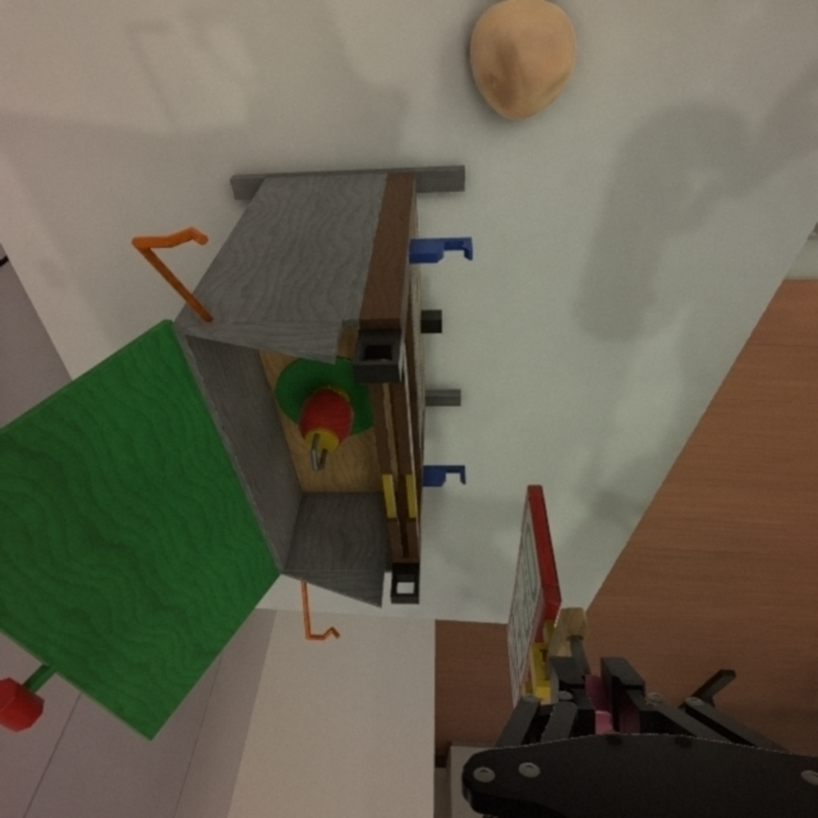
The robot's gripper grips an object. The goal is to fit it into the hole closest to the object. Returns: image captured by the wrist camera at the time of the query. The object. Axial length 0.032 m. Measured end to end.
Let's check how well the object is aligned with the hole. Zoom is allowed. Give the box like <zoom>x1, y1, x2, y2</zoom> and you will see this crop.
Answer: <zoom>500, 590, 630, 720</zoom>
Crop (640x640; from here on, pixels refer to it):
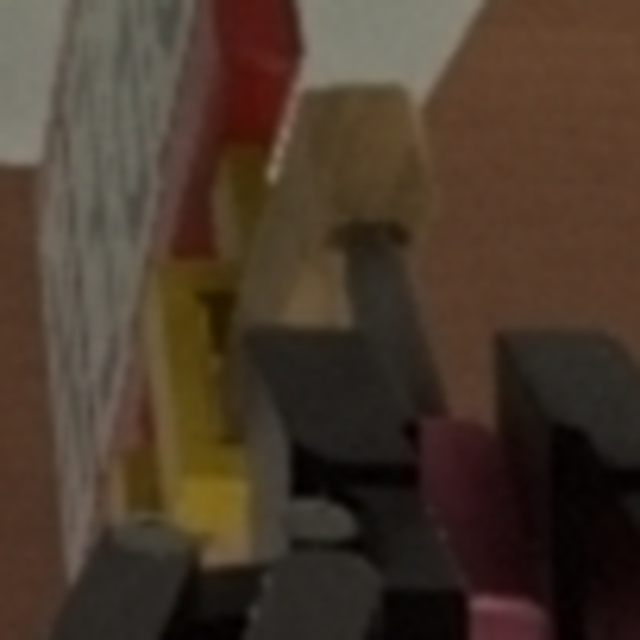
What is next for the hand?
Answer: Tilt the object's rear end 4° left and 13° away from the camera, pivoting on its leading end. Shift the object 3.6 mm away from the camera. Then push it straight in.
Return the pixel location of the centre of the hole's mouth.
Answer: (365, 238)
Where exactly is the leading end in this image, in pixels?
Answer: (364, 228)
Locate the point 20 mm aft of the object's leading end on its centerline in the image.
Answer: (428, 482)
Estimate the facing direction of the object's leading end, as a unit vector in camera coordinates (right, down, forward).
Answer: [0.05, -0.50, 0.86]
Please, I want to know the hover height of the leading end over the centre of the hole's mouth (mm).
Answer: 0.8 mm
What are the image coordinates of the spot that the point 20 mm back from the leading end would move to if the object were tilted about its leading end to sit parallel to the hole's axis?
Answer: (416, 514)
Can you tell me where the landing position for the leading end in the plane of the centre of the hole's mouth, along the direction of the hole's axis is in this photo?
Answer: (362, 218)
